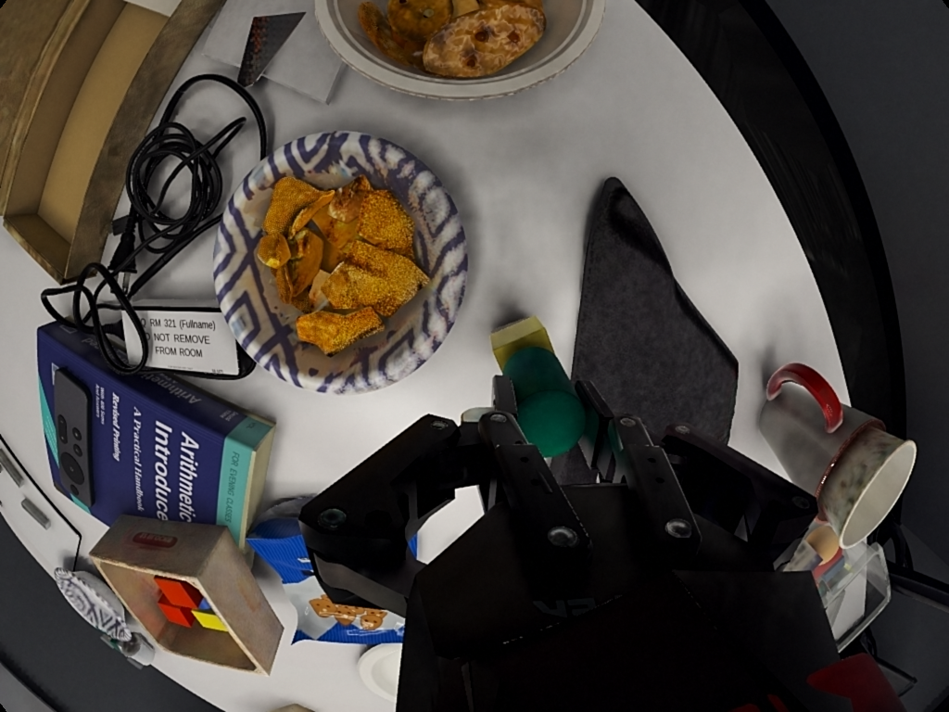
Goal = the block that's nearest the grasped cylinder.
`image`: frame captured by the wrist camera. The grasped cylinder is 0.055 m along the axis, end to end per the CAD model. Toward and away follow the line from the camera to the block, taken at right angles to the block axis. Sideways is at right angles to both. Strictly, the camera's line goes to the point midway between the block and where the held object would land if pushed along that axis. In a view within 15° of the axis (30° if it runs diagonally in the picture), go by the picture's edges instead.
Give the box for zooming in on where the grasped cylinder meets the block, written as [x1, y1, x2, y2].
[450, 280, 610, 440]
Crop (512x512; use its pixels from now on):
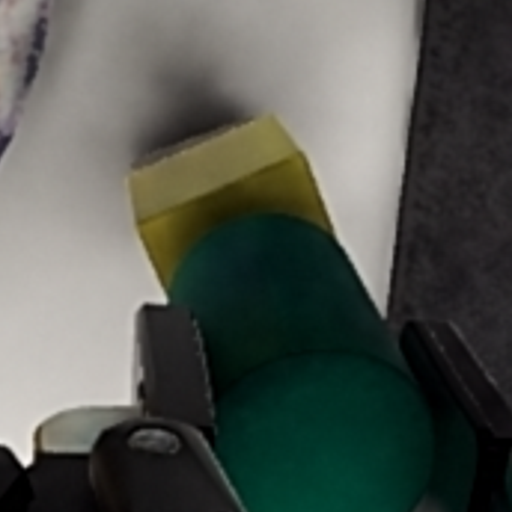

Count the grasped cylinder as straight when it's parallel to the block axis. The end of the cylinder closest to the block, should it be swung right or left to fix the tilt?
It should be swung left.

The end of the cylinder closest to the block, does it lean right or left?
It leans right.

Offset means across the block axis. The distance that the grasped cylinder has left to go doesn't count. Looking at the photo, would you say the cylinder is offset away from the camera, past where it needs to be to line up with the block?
Yes

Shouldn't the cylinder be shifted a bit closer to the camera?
Yes
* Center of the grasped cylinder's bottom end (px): (263,302)
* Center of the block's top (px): (251,266)
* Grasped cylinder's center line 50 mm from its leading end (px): (312,452)
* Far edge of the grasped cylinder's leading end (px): (304,378)
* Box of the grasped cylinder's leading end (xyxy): [166, 211, 358, 388]
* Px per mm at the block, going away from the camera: 5.7
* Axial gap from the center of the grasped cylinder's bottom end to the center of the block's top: 7.0 mm
